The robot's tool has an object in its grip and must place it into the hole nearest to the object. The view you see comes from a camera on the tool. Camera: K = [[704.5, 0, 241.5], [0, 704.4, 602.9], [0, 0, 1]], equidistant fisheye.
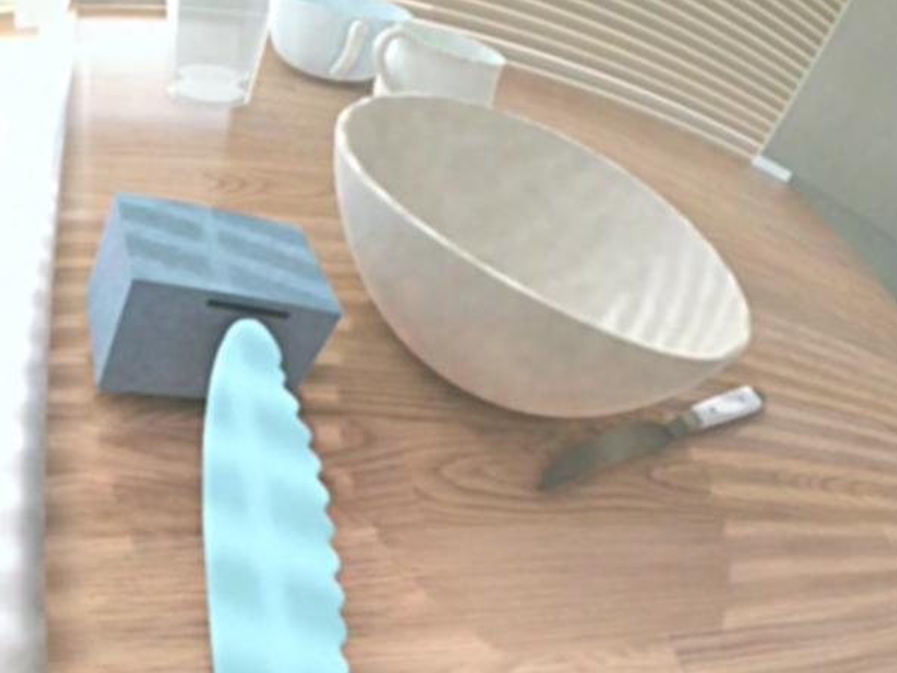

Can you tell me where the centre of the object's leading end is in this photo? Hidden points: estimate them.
(251, 320)

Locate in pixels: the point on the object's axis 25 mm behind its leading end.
(254, 379)

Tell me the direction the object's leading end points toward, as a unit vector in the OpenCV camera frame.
[-0.02, -0.93, 0.36]

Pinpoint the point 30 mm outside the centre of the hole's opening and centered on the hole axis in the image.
(271, 371)

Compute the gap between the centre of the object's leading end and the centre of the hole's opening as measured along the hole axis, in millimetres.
6

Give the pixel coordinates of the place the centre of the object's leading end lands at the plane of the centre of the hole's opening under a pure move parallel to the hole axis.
(247, 309)

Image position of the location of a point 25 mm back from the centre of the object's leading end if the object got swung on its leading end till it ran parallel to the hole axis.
(270, 373)

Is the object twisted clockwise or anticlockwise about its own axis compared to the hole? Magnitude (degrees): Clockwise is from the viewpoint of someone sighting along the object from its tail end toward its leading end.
0°

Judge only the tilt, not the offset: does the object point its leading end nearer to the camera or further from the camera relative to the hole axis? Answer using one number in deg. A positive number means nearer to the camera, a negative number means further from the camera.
2

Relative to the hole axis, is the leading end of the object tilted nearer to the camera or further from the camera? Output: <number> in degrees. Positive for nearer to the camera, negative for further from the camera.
2
